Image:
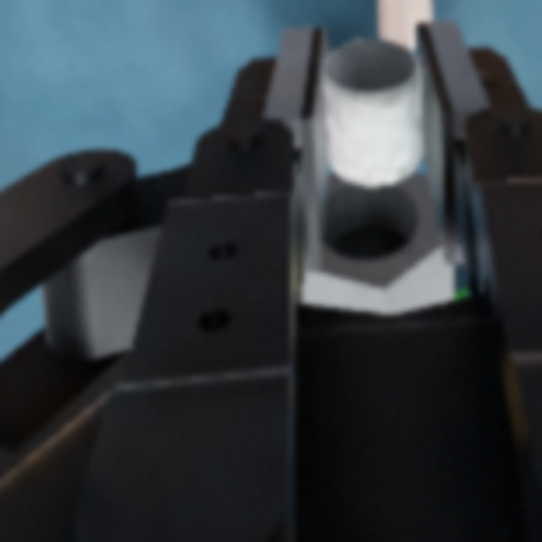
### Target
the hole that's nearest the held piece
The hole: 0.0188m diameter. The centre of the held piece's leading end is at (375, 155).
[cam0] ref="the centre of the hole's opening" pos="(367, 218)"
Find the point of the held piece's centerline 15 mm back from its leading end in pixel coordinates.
(372, 85)
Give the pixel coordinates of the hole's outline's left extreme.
(316, 222)
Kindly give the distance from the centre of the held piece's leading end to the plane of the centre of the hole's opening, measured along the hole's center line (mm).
19 mm
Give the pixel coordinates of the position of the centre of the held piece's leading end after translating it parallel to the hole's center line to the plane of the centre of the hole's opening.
(379, 238)
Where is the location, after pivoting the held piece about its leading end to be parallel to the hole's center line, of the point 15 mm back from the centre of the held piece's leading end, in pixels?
(371, 83)
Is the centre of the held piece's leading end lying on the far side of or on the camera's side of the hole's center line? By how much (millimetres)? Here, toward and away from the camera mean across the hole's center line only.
Camera's side, 5 mm
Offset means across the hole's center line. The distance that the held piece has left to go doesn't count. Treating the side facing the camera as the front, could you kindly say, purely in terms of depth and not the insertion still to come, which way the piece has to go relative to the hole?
Toward the back
